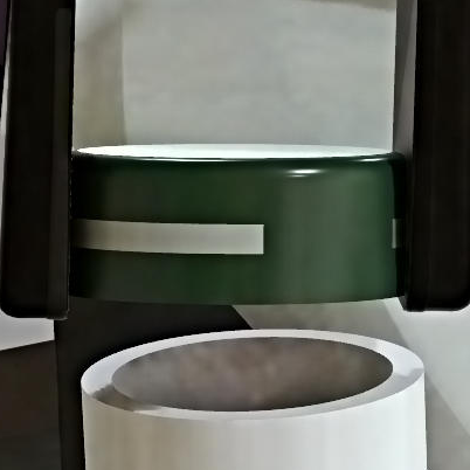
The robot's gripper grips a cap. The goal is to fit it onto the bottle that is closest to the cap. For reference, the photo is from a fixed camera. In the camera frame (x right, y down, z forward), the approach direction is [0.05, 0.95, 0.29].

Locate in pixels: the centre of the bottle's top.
(252, 373)
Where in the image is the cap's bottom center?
(233, 290)
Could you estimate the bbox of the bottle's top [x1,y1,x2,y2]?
[81, 329, 421, 419]
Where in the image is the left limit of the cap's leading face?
(57, 290)
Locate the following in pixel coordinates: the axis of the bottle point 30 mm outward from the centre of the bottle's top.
(240, 105)
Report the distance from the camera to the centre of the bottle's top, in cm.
48.7 cm
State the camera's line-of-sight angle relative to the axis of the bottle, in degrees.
75 degrees
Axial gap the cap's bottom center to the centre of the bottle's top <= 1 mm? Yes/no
No
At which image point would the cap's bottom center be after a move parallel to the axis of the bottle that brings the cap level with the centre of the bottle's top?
(237, 382)
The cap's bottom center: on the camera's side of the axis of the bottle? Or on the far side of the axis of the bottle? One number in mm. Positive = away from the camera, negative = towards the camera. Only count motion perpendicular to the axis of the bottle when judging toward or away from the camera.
-3.5
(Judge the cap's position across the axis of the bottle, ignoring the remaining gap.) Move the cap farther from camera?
Yes
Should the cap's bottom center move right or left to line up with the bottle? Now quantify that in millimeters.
Right, 1.6 mm
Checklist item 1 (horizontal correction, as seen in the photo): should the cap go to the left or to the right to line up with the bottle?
Right
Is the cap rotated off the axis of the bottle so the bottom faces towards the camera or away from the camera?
Towards
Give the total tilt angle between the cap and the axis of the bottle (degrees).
10 degrees
